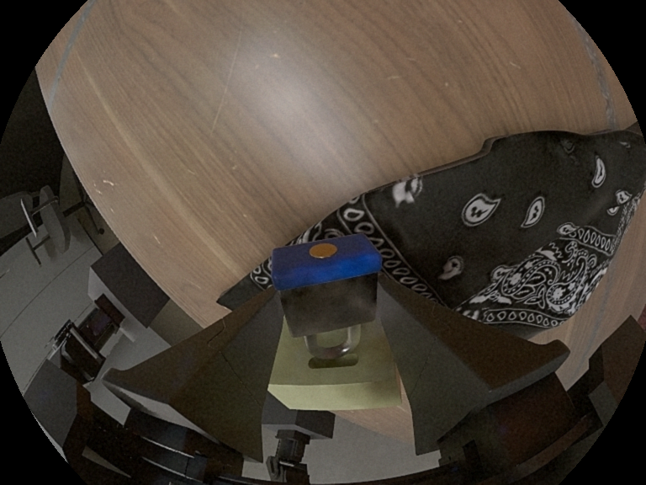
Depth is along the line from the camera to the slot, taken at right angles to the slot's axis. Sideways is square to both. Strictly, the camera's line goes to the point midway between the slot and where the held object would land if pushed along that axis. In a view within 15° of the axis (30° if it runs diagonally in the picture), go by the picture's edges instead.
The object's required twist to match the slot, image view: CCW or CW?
CW

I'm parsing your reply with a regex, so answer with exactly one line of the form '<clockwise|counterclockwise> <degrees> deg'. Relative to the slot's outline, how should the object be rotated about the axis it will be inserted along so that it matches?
clockwise 18 deg

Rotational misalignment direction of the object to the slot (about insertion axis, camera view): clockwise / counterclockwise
counterclockwise

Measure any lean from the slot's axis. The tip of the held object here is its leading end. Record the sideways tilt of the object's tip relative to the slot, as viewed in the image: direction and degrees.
Left, 12°

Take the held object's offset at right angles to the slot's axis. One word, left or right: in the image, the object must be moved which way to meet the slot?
left

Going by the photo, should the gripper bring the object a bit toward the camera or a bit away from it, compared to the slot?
A bit away from the camera, 1 mm.

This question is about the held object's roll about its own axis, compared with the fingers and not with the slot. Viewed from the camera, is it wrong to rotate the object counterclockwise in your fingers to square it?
Yes
